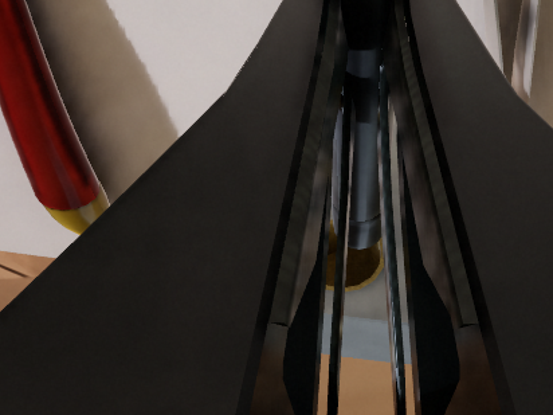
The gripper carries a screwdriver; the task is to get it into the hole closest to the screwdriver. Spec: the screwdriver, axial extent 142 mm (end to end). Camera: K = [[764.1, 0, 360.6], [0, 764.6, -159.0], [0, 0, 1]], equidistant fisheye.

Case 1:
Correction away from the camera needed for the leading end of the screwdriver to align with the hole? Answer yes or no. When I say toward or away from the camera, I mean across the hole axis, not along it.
No
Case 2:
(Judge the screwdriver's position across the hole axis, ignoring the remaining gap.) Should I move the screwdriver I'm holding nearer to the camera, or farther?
I should move it nearer.
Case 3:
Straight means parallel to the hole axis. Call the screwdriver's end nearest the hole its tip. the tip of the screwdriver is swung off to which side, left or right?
left
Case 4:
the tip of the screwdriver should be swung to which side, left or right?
right
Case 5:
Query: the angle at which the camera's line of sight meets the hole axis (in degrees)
34°
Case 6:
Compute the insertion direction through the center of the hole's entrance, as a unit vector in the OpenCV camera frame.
[0.05, 0.90, 0.43]
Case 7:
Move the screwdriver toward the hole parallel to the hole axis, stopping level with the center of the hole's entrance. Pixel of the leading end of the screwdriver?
[361, 243]
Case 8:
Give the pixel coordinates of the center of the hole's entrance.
[343, 253]
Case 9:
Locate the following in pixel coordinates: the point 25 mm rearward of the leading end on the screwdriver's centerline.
[360, 165]
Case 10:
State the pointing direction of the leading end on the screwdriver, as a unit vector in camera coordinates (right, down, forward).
[-0.01, 0.79, 0.61]
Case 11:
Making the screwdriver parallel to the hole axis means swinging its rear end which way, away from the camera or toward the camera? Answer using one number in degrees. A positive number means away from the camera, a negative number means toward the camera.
13
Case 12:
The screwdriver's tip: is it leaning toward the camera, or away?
away
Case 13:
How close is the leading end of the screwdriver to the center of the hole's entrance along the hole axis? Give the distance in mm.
6 mm
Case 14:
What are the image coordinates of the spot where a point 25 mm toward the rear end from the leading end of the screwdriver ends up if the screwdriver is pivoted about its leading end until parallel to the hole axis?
[351, 139]
